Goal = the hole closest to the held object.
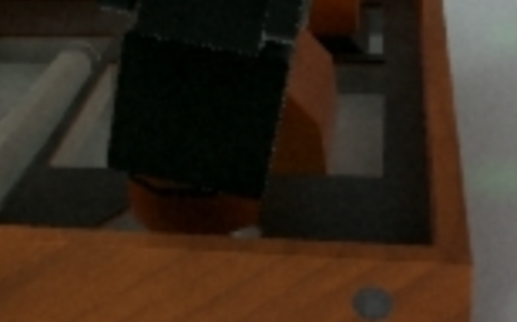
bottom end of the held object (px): (196, 213)
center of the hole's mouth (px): (178, 227)
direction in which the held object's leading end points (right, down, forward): [0.12, 0.94, 0.33]
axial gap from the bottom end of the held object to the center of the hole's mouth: 1 mm
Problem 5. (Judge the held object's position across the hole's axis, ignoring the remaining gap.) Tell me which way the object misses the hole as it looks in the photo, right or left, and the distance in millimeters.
Right, 2 millimeters
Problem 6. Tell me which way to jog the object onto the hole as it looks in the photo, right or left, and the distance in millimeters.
Left, 2 millimeters
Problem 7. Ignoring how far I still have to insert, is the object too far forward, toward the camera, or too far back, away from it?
It's too far back.
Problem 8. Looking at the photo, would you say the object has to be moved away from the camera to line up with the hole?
No
